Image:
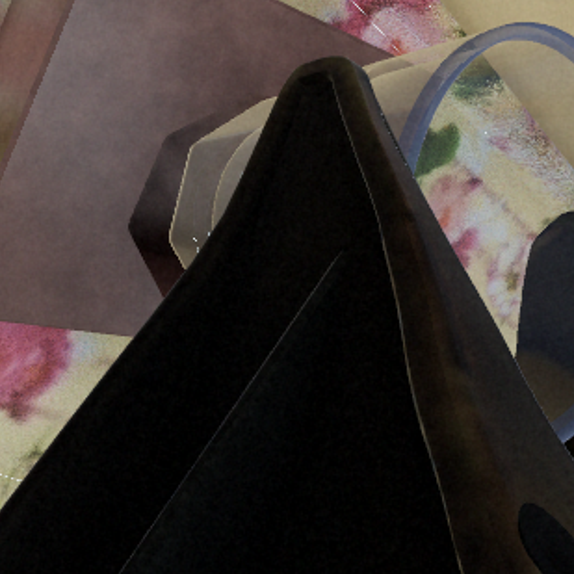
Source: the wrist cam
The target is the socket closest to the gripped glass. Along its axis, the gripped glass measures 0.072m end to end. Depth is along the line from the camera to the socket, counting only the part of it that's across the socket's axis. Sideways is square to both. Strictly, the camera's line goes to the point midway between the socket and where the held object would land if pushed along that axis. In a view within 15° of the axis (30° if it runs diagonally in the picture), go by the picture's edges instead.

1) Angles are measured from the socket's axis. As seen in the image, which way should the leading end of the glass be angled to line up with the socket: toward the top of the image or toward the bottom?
top

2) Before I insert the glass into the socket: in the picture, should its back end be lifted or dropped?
Dropped

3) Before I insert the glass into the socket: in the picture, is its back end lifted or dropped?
Lifted

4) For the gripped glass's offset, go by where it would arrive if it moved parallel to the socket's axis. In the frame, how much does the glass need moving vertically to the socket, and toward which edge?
2 mm, toward the bottom edge

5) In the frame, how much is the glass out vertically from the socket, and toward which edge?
2 mm, toward the top edge

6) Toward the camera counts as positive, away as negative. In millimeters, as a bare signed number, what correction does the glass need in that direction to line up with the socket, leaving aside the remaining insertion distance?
-5
